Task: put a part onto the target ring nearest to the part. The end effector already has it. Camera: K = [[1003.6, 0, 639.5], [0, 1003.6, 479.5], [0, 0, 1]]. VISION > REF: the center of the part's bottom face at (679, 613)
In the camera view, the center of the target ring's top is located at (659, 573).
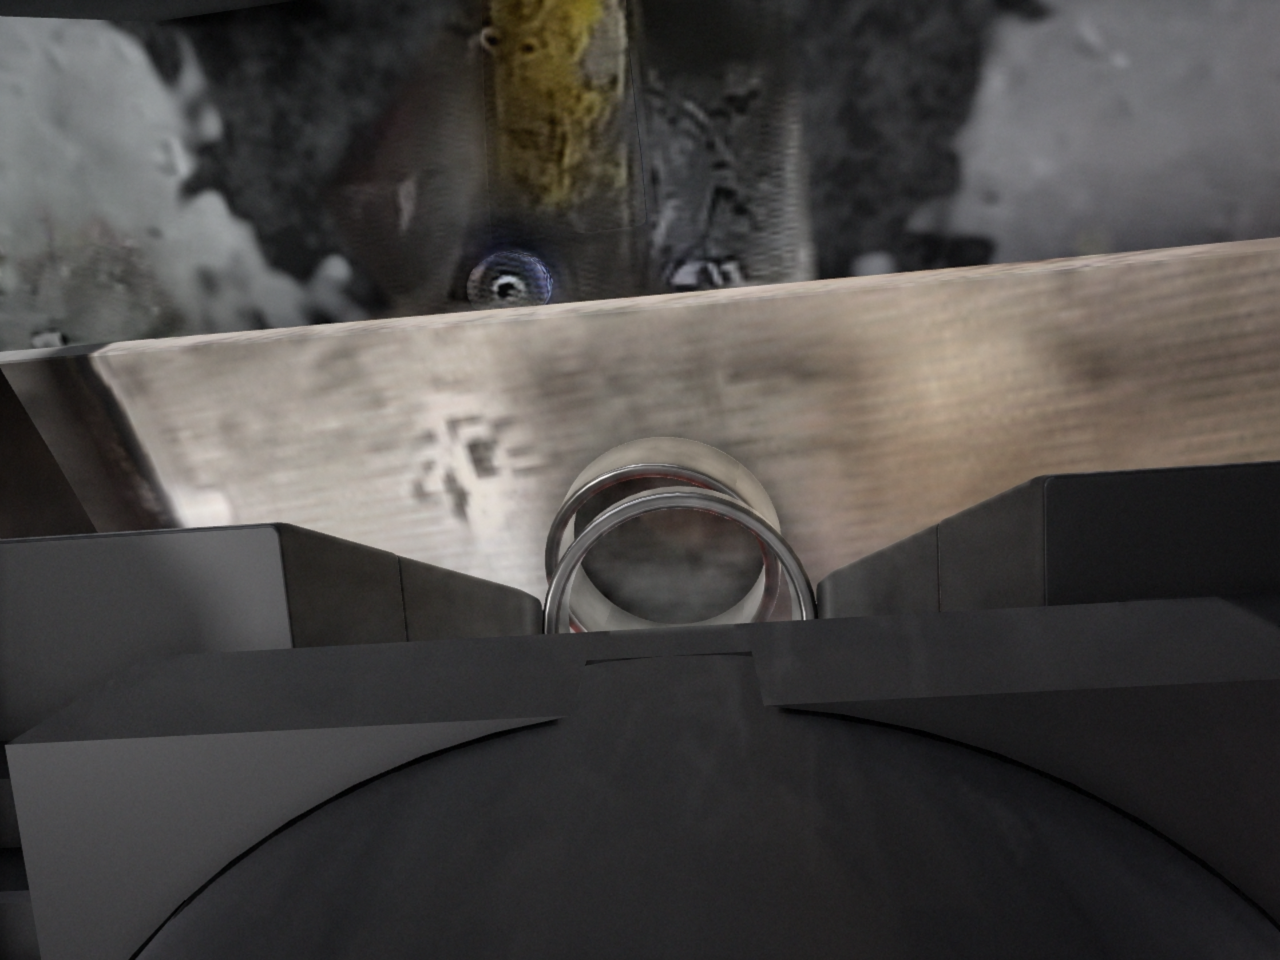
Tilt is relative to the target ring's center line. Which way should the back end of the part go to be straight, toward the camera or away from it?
Away from the camera, by 21°.
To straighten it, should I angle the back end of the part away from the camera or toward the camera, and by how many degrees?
Away from the camera, 21 degrees
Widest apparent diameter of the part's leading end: 256 px
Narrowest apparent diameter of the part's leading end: 252 px
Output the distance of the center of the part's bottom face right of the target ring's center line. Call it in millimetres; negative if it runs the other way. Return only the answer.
4.5
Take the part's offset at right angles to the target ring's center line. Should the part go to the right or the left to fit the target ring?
It should go to the left.
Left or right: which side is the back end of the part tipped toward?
Right
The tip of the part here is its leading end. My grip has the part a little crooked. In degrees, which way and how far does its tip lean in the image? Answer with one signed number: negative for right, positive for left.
2°
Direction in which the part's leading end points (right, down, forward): [0.04, -0.06, 1.00]
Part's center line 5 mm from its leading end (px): (679, 620)
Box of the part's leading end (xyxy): [552, 485, 808, 739]
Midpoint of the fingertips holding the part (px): (688, 618)
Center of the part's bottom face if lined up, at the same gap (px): (649, 610)
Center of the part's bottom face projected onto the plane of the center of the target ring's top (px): (688, 576)
